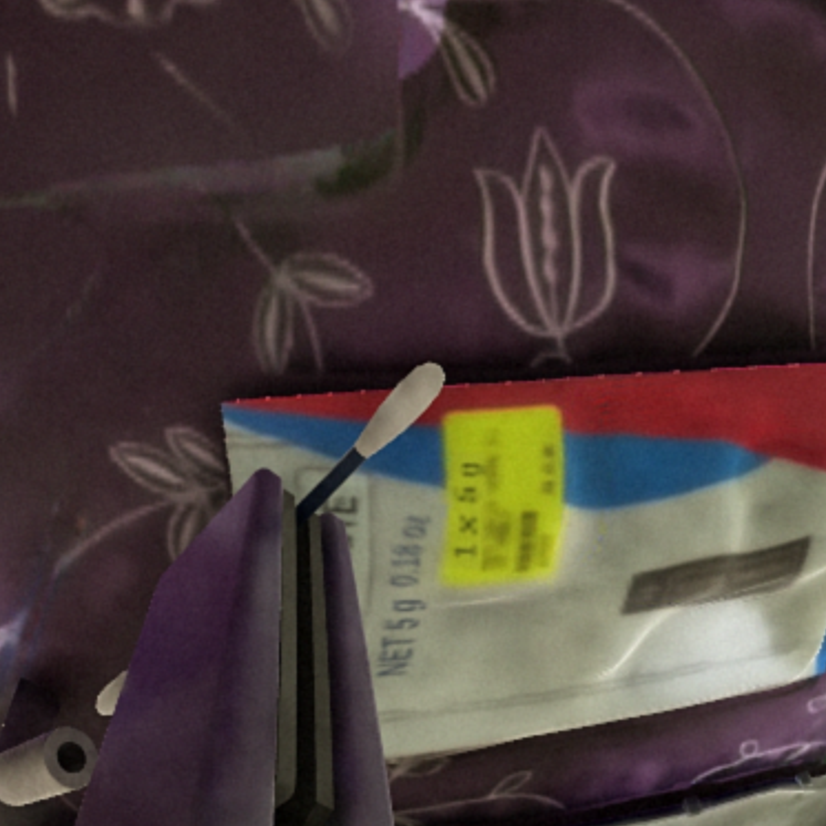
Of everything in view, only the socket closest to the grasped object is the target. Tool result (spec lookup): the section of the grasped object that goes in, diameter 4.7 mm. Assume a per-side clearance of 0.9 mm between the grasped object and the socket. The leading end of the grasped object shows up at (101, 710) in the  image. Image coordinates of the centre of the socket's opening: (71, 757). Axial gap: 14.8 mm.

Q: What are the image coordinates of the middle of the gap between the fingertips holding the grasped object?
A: (248, 555)

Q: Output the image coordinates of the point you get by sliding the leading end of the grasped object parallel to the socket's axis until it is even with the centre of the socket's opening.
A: (59, 728)

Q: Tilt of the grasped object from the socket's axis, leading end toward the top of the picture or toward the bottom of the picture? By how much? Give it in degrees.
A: down, 13 degrees

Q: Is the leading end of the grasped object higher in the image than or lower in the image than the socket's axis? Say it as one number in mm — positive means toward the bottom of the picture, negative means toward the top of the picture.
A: -6

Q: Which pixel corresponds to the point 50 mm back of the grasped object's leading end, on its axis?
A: (285, 529)

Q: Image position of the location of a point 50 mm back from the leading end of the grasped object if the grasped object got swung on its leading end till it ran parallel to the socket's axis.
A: (313, 605)

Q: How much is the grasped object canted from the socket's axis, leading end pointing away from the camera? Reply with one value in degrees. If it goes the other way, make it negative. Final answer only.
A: -5

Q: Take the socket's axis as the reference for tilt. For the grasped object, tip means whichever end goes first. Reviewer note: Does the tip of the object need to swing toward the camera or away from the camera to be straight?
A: The tip needs to swing 5° away from the camera.
